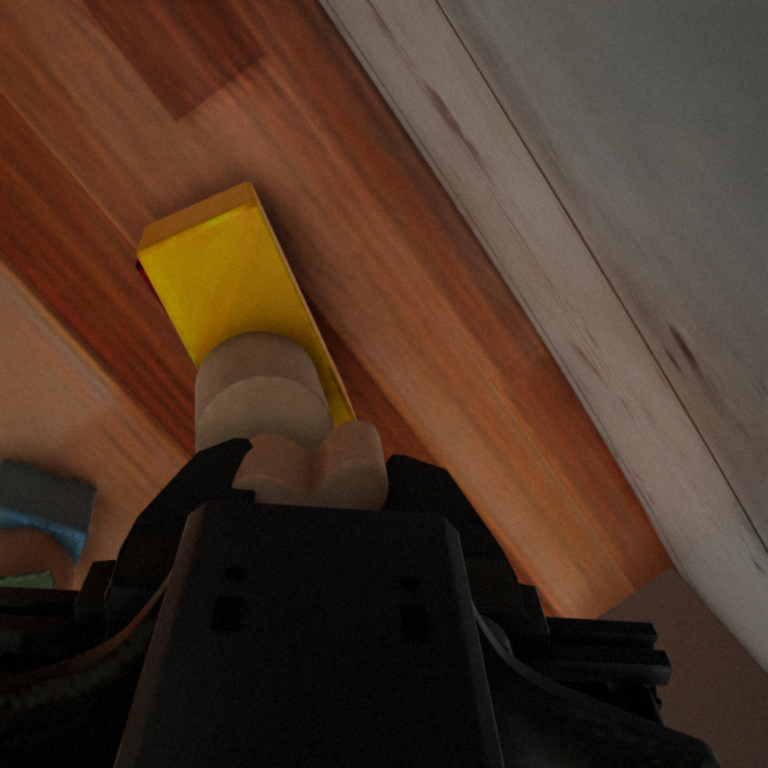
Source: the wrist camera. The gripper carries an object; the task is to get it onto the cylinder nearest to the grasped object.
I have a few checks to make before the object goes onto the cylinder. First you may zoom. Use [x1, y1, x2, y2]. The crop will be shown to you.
[110, 270, 450, 610]
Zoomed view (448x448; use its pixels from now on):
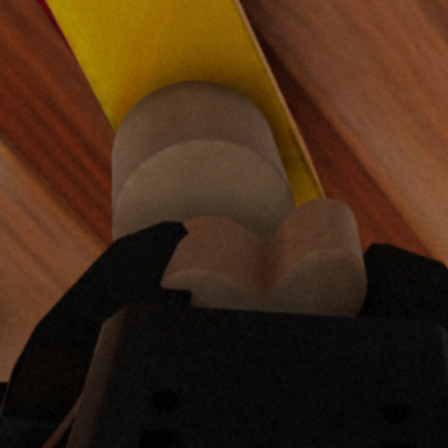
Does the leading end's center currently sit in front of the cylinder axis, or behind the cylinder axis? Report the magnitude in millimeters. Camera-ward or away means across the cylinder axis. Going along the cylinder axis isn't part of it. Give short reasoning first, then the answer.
Leading end at [277, 293], cylinder at [205, 225]
Gap along the axis ≈ 16.6 mm
Pushed straight on, it lands at [264, 243]
Its miss has a component of 30.0 px away from the viewer
Scale that way ≈ 5.81 px/mm
Offset = 30.0 / 5.81 = 5.2 mm
Answer: 5.2 mm behind
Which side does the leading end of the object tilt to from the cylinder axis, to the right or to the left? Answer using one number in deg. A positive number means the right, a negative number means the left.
6
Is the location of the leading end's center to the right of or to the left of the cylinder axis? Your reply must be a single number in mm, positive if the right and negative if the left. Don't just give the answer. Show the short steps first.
Leading end at [277, 293], cylinder at [205, 225]
Gap along the axis ≈ 16.6 mm
Pushed straight on, it lands at [264, 243]
Its miss has a component of 53.4 px to the right
Scale that way ≈ 6.49 px/mm
Offset = 53.4 / 6.49 = 8.2 mm
Answer: 8.2
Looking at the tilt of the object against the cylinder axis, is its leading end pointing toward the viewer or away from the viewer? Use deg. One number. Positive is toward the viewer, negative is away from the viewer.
-10
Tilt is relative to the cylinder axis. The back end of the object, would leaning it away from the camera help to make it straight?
Yes
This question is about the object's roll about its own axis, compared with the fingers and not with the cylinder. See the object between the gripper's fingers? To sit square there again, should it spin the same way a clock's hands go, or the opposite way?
It should spin the same way as a clock's hands, by 14°.
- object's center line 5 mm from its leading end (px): [276, 304]
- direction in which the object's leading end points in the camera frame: [-0.05, -0.21, 0.98]
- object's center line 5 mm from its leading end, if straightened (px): [281, 309]
